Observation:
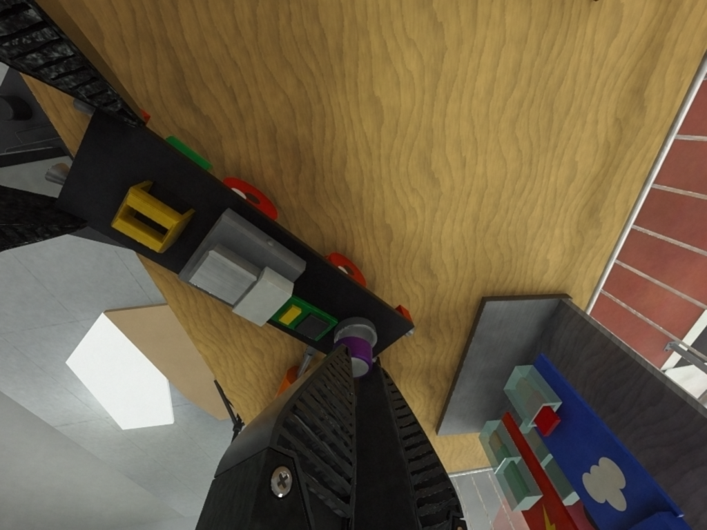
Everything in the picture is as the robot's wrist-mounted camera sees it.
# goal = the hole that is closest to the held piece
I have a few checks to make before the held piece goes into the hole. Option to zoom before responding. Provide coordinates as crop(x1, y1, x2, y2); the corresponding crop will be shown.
crop(280, 260, 390, 370)
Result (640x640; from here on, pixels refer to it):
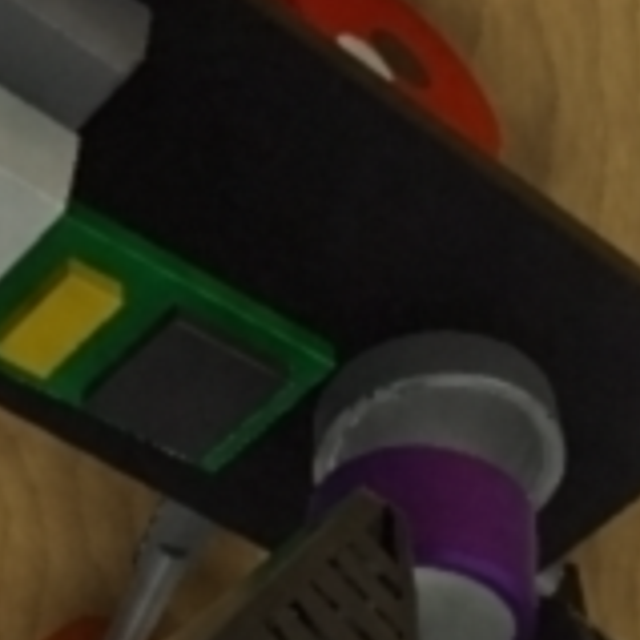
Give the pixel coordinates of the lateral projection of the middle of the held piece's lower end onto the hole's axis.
(457, 603)
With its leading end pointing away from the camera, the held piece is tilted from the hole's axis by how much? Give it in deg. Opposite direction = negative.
-4
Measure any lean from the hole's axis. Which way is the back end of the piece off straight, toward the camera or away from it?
Away from the camera, by 4°.
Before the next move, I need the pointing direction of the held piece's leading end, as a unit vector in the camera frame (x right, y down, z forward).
[0.04, -0.58, 0.81]
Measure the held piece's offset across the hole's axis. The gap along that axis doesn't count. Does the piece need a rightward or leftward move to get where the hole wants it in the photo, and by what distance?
Rightward, 2.0 mm
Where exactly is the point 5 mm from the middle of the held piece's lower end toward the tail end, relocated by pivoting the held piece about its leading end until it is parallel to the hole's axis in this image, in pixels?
(427, 564)
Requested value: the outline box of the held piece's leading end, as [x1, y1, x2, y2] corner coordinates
[309, 438, 535, 581]
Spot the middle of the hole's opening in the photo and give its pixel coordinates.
(440, 467)
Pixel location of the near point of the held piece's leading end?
(411, 438)
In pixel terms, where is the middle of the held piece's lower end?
(421, 513)
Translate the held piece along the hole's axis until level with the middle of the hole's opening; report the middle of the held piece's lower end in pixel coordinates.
(407, 380)
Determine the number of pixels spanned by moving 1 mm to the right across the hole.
10.9
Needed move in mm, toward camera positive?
-11.4 mm
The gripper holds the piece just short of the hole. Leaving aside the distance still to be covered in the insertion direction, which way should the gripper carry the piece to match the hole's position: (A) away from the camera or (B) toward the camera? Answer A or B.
A
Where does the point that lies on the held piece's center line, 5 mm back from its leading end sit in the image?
(418, 568)
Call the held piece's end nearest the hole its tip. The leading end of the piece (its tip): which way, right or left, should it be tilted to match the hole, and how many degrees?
Left, 8°
